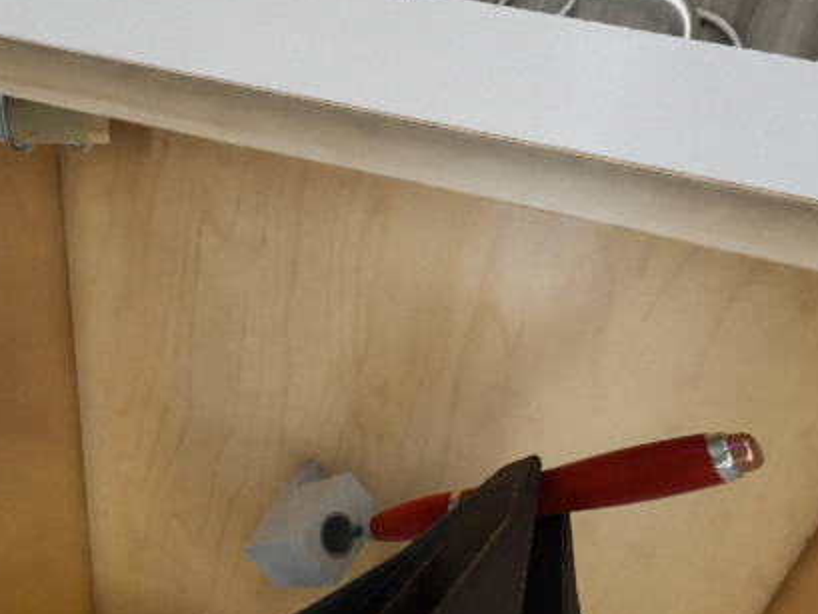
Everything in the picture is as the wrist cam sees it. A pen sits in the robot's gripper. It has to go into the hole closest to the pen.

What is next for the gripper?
Shift the pen 4.4 mm nearer to the camera. Then push it straight in.
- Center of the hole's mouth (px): [337, 534]
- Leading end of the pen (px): [353, 532]
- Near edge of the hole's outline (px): [322, 537]
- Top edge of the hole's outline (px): [336, 515]
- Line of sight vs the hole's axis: 37°
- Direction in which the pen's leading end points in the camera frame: [-0.71, 0.38, 0.59]
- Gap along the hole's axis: 3.9 mm
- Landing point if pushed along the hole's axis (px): [347, 533]
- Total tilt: 2°
